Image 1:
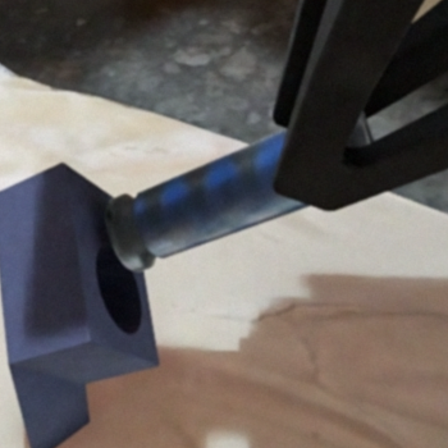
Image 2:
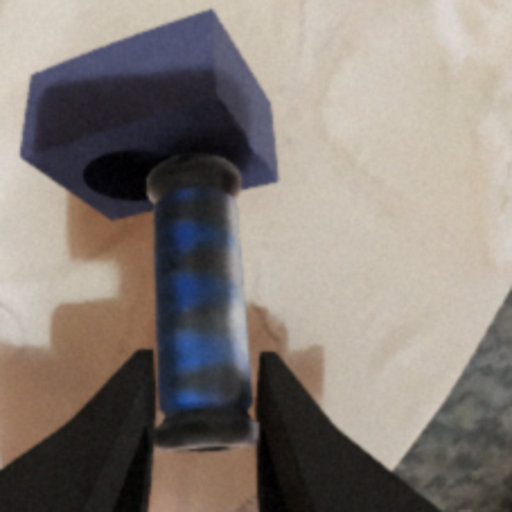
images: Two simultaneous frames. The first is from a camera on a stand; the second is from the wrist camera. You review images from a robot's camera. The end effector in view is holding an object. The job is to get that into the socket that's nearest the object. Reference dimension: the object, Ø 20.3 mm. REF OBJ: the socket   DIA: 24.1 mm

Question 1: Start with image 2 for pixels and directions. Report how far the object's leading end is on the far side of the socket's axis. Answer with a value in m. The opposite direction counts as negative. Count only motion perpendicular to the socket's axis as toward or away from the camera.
-0.005
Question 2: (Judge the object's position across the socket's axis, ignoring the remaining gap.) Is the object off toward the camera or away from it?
toward
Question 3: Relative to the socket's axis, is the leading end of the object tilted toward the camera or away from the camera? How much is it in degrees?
Away, 1°
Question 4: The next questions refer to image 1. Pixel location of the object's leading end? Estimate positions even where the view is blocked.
[123, 236]
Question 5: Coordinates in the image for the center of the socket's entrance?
[119, 288]
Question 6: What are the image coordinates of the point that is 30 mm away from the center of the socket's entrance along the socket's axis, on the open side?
[236, 251]
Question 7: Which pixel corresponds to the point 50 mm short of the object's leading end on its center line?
[328, 155]
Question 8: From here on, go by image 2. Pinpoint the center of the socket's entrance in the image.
[135, 177]
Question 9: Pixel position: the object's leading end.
[193, 176]
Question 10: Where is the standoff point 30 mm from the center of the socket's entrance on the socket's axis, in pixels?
[134, 303]
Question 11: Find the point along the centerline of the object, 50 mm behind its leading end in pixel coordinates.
[205, 406]
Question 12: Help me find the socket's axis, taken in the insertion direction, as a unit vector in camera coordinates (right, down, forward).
[-0.06, -0.94, 0.34]
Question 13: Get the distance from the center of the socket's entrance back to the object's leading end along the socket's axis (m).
0.003 m
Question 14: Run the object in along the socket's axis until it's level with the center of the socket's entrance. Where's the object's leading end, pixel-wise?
[193, 164]
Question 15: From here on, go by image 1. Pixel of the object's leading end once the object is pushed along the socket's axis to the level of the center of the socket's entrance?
[114, 239]
